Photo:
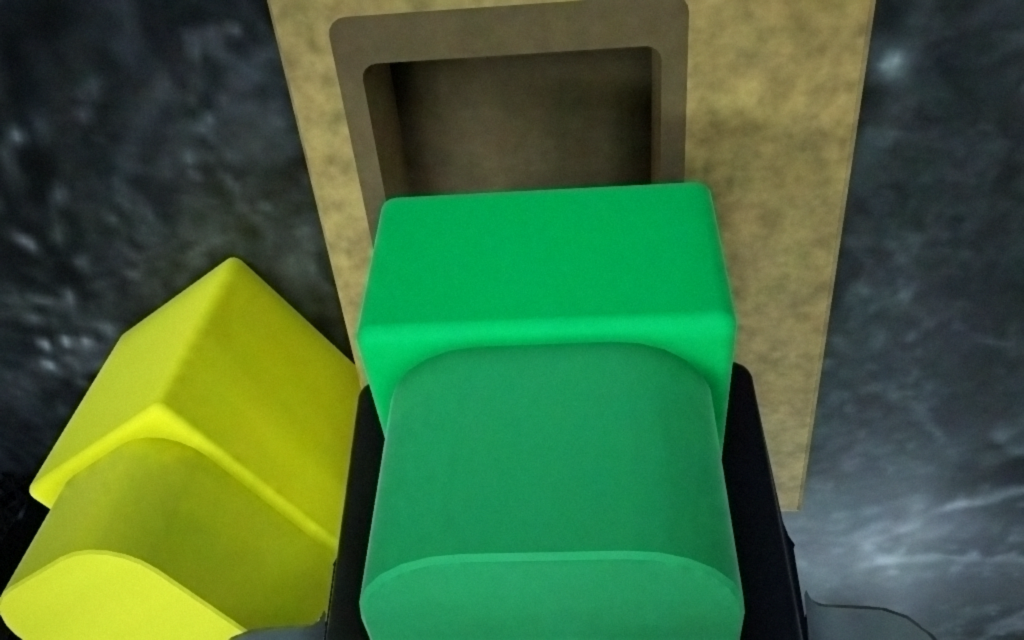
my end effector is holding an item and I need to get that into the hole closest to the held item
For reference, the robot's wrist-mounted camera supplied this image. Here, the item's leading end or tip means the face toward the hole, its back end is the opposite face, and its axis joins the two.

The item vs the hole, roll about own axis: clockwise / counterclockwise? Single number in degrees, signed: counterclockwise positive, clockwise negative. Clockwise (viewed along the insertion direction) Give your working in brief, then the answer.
Across its leading end, its midline runs from (427, 408) to (694, 399)
Matched to the hole, that would run from (428, 409) to (694, 399)
So it's rolled about 0°
=> 0
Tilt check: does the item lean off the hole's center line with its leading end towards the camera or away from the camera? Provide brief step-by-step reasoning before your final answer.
Leading end at (559, 404)
20 mm back along its center line: (561, 552)
If it were straight, that would be at (558, 537)
The difference has a component of 16.4 px away from the camera
At about 6.33 px/mm, that's 16.4 / 6.33 = 2.6 mm
Its back end leans asin(2.6 / 20) = 7° that way, so its leading end points towards the camera
=> Towards
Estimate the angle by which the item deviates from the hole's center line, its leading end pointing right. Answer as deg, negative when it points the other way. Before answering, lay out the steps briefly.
Leading end at (559, 404)
20 mm back along its center line: (561, 552)
If it were straight, that would be at (558, 537)
The difference has a component of 3.6 px right
At about 9.77 px/mm, that's 3.6 / 9.77 = 0.4 mm
Its back end leans asin(0.4 / 20) = 1° that way, so its leading end points left
=> -1
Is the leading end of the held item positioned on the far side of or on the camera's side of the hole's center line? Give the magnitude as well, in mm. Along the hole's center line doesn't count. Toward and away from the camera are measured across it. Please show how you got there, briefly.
Leading end at (559, 404), hole at (530, 292)
Gap along the axis ≈ 20.1 mm
Pushed straight in, it lands at (560, 303)
Its miss has a component of 10.4 px away from the camera
Scale that way ≈ 5.99 px/mm
Offset = 10.4 / 5.99 = 1.7 mm
=> Far side, 1.7 mm
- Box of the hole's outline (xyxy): [360, 45, 661, 467]
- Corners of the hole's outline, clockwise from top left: (360, 64), (661, 45), (657, 462), (437, 467)
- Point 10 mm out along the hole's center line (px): (527, 338)
